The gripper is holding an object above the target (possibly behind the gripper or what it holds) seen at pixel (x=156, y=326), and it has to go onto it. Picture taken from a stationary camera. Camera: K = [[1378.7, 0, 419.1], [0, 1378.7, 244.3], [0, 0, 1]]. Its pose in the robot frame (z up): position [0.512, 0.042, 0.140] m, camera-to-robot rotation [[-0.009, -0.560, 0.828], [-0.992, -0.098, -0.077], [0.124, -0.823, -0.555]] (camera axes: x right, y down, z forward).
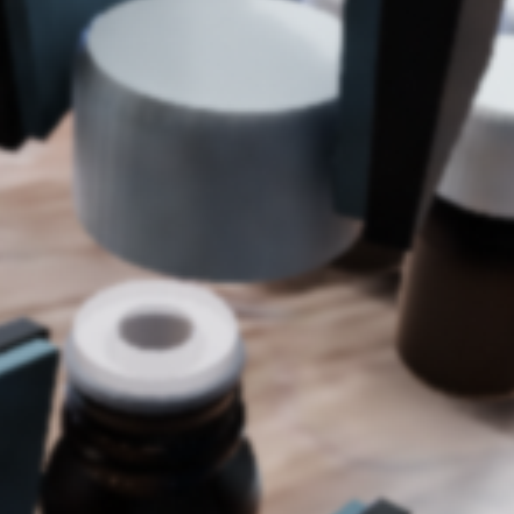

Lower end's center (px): (221, 200)
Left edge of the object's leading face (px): (72, 194)
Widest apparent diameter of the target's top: 164 px
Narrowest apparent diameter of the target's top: 99 px
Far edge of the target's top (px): (159, 278)
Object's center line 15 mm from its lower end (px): (229, 55)
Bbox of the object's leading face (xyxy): [71, 130, 366, 284]
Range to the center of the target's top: 14.7 cm
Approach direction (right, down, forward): [-0.12, 0.82, 0.55]
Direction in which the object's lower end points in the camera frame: [-0.13, 0.83, 0.54]
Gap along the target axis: 19.7 mm
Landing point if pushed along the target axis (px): (213, 363)

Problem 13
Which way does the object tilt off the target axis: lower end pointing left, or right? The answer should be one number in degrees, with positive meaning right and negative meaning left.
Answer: 0

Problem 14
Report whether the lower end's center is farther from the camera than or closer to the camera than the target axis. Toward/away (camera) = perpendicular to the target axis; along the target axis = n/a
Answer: Closer

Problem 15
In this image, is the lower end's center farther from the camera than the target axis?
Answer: No

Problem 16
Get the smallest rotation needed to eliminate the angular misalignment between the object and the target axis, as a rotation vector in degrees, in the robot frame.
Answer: [0, -1, 0]

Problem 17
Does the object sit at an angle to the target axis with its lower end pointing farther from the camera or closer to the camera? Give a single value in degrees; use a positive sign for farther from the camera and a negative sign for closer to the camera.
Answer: -1

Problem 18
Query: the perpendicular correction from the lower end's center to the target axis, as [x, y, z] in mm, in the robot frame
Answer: [5.2, 6.5, 0.0]

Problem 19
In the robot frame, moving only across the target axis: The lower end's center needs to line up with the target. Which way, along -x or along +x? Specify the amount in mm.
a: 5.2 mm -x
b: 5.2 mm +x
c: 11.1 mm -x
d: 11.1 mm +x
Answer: b

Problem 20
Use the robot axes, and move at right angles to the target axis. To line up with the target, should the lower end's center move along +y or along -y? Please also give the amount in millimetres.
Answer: +y, 6.5 mm

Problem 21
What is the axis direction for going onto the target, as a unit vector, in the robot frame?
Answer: [0.00, 0.00, -1.00]
